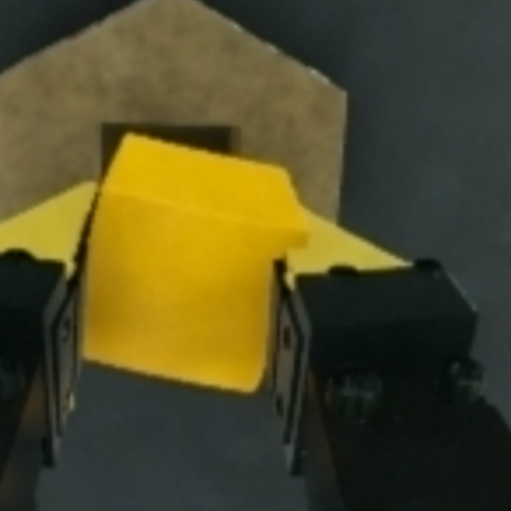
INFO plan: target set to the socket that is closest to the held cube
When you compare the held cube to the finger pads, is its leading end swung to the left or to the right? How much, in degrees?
0 degrees
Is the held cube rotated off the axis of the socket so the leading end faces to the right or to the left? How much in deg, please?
Right, 4 degrees
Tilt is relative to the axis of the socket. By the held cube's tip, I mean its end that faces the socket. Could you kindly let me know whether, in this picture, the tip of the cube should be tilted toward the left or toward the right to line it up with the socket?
The tip should be tilted toward the left.
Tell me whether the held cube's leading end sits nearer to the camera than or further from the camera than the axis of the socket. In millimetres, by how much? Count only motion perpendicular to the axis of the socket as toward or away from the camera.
0 mm
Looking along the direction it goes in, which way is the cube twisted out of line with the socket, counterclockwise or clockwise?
It's twisted 11° clockwise out of line.
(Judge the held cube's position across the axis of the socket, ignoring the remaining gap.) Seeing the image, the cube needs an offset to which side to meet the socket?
The left
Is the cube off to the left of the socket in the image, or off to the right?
It's off to the right.
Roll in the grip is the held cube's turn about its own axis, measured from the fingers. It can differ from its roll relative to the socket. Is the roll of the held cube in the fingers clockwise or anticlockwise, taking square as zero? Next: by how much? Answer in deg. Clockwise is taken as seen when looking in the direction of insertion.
Clockwise, 11 degrees
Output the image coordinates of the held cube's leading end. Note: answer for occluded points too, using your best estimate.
(187, 223)
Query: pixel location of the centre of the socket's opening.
(165, 192)
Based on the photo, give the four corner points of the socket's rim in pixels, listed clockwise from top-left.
(94, 121), (241, 125), (233, 255), (92, 252)
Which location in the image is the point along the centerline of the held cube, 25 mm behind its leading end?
(183, 285)
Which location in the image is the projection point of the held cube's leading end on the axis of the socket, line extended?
(166, 226)
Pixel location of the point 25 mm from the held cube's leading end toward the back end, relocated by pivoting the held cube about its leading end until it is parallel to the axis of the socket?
(194, 286)
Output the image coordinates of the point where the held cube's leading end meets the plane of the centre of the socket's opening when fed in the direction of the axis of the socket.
(183, 190)
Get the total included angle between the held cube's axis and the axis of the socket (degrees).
4 degrees
